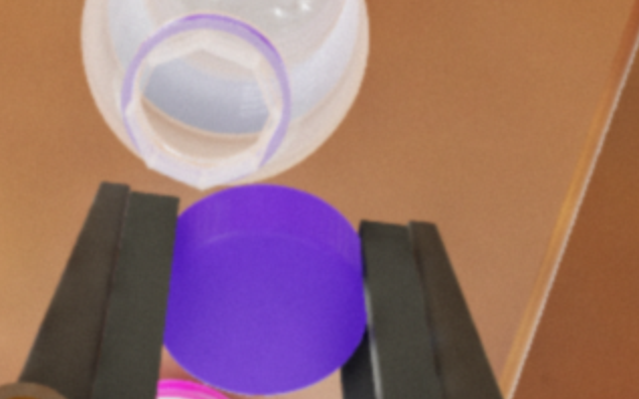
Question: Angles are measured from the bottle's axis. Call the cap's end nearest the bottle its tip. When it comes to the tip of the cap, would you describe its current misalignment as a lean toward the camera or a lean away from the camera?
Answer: Toward

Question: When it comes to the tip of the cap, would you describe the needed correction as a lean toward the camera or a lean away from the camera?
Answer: Away

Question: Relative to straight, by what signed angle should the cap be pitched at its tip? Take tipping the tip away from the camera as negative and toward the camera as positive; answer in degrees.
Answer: -15°

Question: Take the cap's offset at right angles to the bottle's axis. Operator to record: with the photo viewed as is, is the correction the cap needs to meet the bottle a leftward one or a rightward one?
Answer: Leftward

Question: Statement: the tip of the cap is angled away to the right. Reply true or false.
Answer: false

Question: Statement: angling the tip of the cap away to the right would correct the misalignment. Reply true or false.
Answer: true

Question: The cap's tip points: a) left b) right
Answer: a

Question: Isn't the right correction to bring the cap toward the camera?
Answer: Yes

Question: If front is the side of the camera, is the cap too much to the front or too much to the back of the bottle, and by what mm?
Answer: Too much to the back, 13.3 mm.

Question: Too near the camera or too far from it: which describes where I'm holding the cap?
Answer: Too far from it.
